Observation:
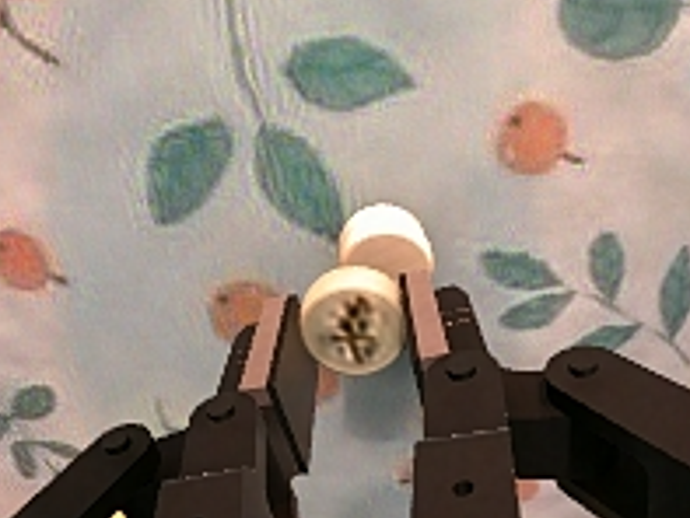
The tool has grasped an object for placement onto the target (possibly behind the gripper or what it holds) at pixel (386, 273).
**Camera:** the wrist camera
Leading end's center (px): [355, 311]
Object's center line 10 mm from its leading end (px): [354, 333]
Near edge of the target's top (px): [385, 230]
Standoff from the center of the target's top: 16.2 mm
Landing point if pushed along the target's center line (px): [356, 278]
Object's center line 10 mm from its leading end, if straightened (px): [355, 334]
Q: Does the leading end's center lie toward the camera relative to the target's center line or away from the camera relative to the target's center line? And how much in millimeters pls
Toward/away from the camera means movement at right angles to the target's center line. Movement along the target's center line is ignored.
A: Away, 1.3 mm
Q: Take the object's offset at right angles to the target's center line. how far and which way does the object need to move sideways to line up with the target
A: 7.6 mm right
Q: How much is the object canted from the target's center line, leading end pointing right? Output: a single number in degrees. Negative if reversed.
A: 0
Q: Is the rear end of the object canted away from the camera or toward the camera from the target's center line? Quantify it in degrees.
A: Toward, 2 degrees
